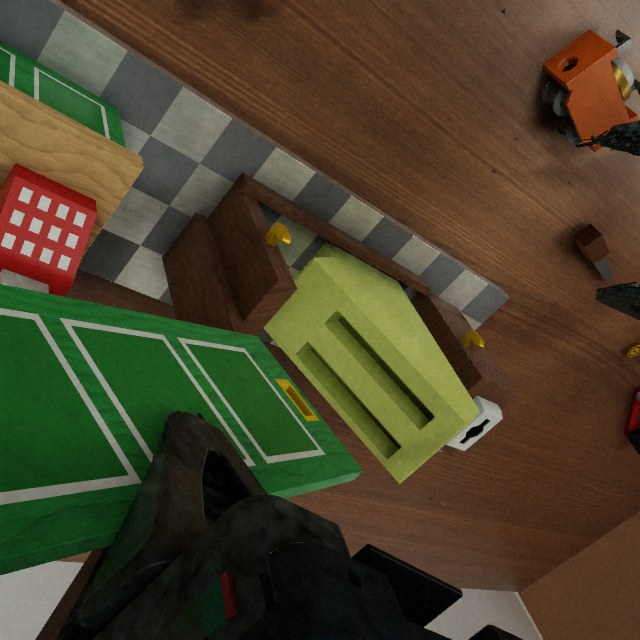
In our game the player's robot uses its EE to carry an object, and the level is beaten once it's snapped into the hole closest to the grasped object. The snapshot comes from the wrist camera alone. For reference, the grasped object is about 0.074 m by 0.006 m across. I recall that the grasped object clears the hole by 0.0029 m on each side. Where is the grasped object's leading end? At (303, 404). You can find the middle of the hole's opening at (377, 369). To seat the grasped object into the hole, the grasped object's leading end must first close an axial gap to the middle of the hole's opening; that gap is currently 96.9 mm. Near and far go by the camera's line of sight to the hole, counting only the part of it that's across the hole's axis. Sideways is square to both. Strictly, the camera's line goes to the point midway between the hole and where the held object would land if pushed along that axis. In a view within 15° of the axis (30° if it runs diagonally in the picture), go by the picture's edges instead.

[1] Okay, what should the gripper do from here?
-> Tilt the object's back end 12° down in the image and 6° away from the camera, pivoting on its leading end. Shift the object 2.3 mm away from the camera. Then slide it straight in.
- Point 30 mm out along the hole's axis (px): (357, 379)
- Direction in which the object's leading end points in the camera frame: [0.41, 0.13, 0.90]
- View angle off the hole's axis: 22°
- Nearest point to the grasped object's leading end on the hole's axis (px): (299, 408)
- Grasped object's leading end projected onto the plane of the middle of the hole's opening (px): (380, 366)
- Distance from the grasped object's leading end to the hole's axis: 2.4 mm
